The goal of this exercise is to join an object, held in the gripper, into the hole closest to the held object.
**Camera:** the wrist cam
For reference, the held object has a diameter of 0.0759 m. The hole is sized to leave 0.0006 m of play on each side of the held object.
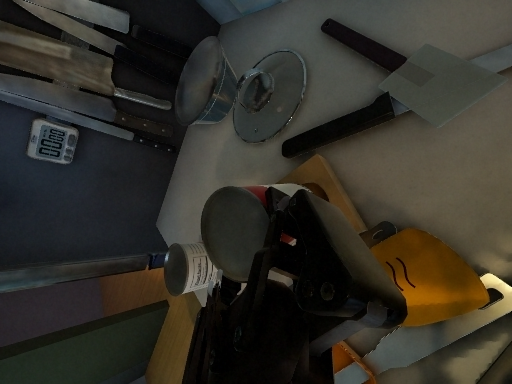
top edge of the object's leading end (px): (291, 182)
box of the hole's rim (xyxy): [276, 180, 330, 239]
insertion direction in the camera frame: [0.67, 0.13, 0.73]
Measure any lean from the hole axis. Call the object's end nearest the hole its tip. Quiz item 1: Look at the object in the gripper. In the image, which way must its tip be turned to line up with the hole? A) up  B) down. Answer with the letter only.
B
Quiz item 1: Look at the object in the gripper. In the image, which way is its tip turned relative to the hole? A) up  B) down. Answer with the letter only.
A
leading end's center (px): (291, 212)
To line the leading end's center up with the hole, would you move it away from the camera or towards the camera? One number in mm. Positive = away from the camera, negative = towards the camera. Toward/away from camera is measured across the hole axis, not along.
-5.5
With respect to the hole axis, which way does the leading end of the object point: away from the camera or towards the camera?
away
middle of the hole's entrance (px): (300, 209)
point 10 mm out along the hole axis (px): (296, 208)
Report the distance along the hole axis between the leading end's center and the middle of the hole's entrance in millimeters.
Hard to tell from this far: roughly 0 to 25 mm. A closer look would help.
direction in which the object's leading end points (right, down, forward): [0.57, -0.07, 0.82]
